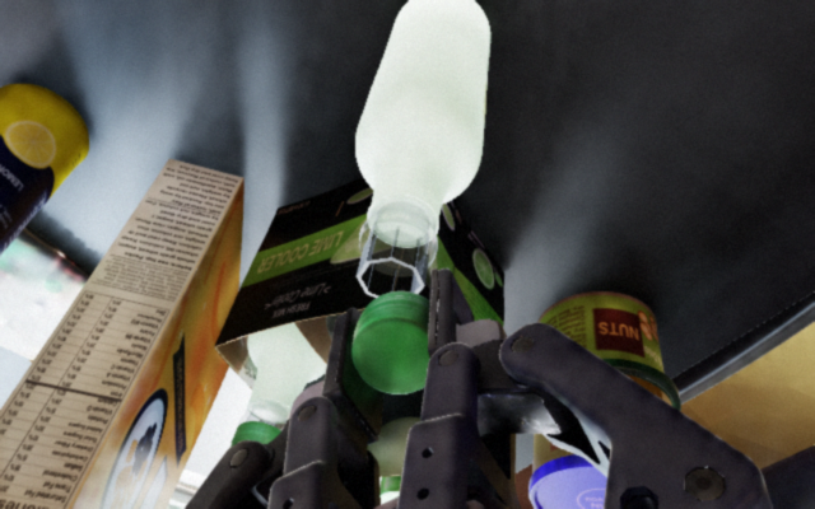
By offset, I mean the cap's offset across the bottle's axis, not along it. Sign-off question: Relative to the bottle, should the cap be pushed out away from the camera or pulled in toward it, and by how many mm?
In toward the camera, 4.4 mm
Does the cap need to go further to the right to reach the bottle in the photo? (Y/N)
N
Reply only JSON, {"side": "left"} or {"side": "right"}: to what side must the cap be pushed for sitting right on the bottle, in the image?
{"side": "left"}
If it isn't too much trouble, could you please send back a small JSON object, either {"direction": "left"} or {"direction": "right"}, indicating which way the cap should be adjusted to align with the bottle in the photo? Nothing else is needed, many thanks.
{"direction": "left"}
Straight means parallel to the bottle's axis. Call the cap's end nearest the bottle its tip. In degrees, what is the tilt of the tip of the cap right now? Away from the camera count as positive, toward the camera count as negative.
+27°
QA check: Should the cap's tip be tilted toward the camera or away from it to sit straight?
The tip should be tilted 27° toward the camera.
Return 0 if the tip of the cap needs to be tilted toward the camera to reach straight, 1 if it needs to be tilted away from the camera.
0
